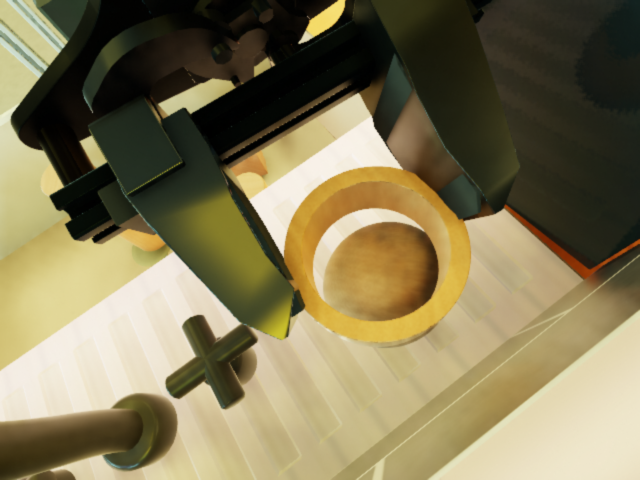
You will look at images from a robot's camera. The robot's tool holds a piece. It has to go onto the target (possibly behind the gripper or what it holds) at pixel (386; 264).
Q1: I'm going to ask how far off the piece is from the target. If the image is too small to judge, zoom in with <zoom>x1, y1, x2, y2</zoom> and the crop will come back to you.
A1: <zoom>310, 180, 540, 410</zoom>
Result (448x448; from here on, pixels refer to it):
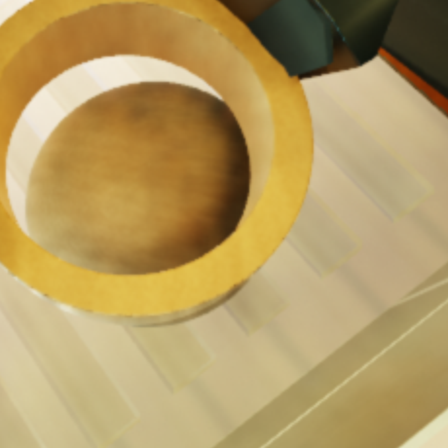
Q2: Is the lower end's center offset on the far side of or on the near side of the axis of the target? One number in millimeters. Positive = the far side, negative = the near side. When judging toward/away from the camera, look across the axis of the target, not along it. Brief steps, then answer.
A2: Lower end at (125, 166), target at (149, 164)
Gap along the axis ≈ 7.8 mm
Pushed straight on, it lands at (127, 183)
Its miss has a component of 16.8 px to the near side
Scale that way ≈ 6.66 px/mm
Offset = 16.8 / 6.66 = 2.5 mm
Answer: -2.5
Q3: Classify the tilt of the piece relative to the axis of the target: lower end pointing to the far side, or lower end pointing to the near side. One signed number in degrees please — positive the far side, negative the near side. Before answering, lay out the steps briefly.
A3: If it were straight, the piece would be seen about 18° from end-on
It's seen about 15° from end-on
Its tail end leans 18 - 15 = 3° to the near side, so its lower end points to the far side
Answer: 3
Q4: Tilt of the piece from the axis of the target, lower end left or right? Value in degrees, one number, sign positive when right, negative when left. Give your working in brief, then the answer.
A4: Lower end at (125, 166)
10 mm back along its center line: (124, 144)
If it were straight, that would be at (121, 140)
The difference has a component of 3.1 px right
At about 8.37 px/mm, that's 3.1 / 8.37 = 0.4 mm
Its tail end leans asin(0.4 / 10) = 2° that way, so its lower end points left
Answer: -2
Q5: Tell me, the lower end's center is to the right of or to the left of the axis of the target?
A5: Left
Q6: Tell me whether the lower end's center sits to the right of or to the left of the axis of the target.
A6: Left
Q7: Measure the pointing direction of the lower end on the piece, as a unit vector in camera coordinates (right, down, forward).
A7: [0.14, 0.33, 0.93]
